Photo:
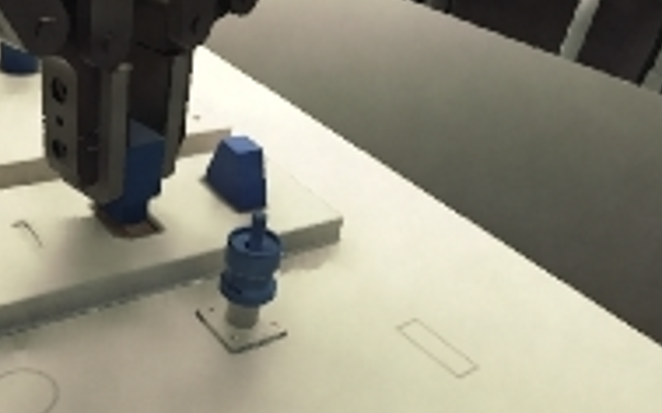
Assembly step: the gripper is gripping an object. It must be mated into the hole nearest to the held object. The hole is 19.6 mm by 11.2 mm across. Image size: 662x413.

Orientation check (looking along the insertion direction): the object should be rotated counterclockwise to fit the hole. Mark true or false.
False

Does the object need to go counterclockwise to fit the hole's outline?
No

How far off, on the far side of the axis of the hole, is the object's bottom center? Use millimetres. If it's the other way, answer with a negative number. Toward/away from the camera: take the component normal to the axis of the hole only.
+1

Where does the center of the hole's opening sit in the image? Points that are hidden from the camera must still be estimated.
(124, 215)

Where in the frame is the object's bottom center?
(119, 211)

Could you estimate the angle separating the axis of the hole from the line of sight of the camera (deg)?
58

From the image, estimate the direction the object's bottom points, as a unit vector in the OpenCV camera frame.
[-0.09, 0.85, 0.53]

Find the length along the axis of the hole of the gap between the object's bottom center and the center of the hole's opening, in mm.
1

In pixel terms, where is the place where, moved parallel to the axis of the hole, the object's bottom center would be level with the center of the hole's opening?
(119, 213)
